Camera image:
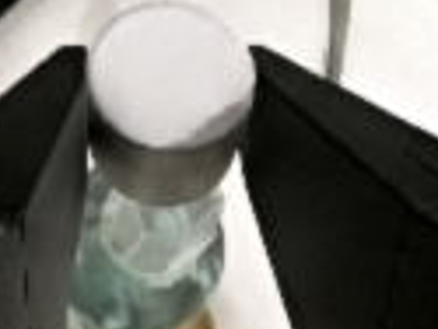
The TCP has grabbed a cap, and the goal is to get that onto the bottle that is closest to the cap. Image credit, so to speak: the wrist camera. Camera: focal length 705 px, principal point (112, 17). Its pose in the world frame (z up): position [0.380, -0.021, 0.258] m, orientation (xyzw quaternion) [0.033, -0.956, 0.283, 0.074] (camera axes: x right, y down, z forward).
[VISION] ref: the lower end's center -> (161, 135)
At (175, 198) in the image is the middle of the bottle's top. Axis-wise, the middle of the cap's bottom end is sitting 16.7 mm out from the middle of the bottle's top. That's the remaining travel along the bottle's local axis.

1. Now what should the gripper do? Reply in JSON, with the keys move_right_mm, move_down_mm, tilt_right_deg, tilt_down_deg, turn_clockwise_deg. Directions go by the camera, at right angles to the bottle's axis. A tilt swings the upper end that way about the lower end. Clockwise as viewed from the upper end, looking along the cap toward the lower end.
{"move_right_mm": 6.1, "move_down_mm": 4.2, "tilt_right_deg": 9, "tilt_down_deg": 0, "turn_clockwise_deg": 0}

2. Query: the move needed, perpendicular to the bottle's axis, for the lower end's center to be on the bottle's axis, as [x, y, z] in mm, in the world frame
[-6.2, 4.1, 0.0]

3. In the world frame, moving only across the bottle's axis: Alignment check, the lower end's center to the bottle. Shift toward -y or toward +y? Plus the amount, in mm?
+y, 4.1 mm

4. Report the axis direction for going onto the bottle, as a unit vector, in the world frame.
[0.00, 0.00, -1.00]

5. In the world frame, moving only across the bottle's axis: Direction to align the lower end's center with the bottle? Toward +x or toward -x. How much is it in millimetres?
-x, 6.2 mm
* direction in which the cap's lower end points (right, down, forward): [0.00, 0.54, 0.84]
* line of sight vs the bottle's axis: 23 deg
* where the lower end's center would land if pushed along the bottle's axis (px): (140, 173)
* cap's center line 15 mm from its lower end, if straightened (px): (185, 91)
